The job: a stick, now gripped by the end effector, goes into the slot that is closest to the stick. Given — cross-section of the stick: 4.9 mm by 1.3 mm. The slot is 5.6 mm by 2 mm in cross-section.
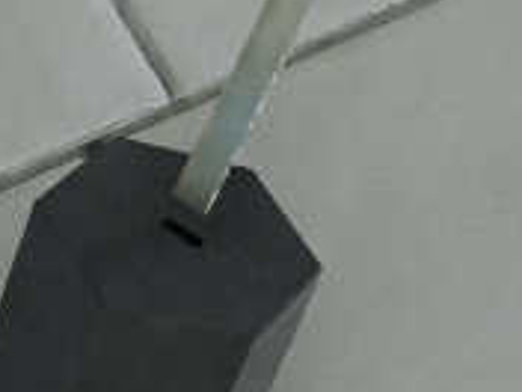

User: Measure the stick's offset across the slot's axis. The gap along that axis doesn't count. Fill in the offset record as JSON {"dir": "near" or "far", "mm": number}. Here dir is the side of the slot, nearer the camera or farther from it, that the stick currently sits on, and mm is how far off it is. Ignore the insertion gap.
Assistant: {"dir": "far", "mm": 1.8}
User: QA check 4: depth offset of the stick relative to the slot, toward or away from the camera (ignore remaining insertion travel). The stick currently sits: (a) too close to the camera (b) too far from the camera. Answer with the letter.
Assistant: b
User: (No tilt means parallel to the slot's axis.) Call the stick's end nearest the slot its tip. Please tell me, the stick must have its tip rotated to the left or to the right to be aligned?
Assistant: To the right.
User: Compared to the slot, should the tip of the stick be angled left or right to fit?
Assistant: Right.
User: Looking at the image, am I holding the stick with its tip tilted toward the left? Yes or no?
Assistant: Yes
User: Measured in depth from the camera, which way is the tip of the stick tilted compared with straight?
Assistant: Toward the camera
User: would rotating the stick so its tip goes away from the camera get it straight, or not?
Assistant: yes
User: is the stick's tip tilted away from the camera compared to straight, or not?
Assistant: no
